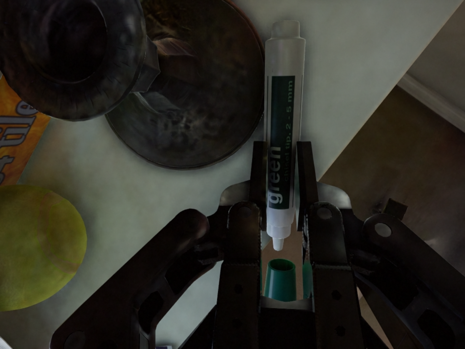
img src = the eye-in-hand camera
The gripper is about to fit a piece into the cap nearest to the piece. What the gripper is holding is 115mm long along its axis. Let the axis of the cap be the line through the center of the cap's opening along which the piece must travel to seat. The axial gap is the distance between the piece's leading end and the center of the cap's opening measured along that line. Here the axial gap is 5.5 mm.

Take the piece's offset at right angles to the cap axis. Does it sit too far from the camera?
Yes.
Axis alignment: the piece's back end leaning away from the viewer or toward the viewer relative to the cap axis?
Toward
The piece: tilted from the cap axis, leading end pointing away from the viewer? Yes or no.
Yes
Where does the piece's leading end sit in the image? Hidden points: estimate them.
(277, 250)
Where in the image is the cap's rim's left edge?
(269, 263)
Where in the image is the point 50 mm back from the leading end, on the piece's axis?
(280, 167)
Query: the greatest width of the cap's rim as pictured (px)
24 px
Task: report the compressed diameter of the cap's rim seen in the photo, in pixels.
12 px
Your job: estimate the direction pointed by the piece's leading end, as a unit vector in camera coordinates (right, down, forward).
[0.03, 0.93, 0.36]
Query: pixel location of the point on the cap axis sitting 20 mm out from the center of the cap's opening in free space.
(283, 230)
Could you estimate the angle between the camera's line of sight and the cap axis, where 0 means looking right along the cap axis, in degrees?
62°
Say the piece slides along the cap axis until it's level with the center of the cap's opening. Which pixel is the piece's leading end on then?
(277, 259)
